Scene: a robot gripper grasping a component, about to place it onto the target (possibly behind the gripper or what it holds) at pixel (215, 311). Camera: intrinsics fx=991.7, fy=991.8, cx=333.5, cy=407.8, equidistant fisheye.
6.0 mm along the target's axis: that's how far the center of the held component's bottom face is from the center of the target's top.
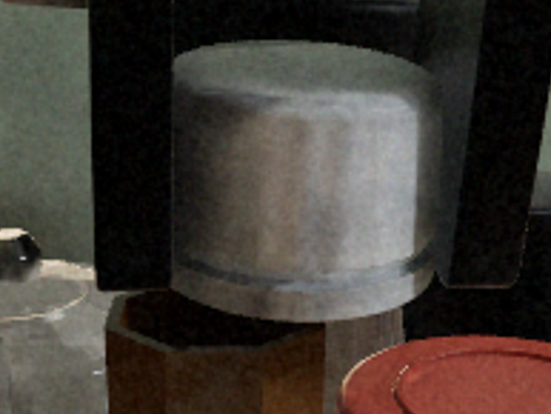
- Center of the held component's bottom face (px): (292, 256)
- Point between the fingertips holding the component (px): (296, 250)
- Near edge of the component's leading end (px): (296, 323)
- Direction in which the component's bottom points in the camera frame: [-0.08, 0.84, 0.54]
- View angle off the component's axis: 66°
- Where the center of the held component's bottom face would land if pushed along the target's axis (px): (290, 310)

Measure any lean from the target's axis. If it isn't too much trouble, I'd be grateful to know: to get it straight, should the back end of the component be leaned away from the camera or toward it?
Away

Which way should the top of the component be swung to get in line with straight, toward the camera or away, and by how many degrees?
Away from the camera, 7°

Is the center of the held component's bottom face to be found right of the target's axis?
Yes

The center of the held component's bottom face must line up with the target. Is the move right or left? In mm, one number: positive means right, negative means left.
-7.9
